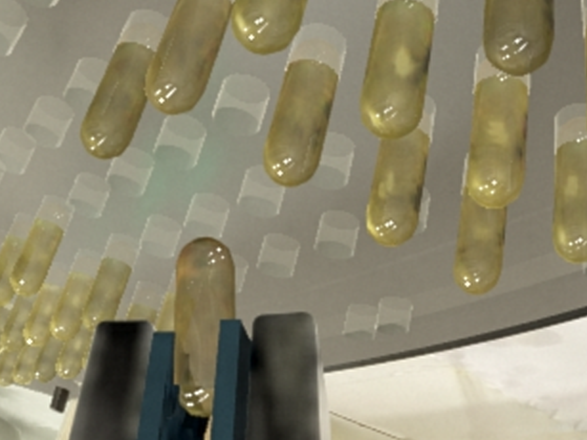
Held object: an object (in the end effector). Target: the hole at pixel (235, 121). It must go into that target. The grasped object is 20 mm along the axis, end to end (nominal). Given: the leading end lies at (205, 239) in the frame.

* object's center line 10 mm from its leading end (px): (205, 326)
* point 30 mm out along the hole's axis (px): (166, 335)
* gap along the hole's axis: 2.10 cm
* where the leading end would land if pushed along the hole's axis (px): (253, 87)
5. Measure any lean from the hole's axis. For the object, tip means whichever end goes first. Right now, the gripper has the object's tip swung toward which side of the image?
Left
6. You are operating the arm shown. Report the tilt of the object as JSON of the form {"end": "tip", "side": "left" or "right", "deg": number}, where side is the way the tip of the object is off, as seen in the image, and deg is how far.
{"end": "tip", "side": "left", "deg": 15}
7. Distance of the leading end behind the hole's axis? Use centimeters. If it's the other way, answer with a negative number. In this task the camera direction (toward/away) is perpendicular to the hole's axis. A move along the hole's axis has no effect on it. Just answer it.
-0.84
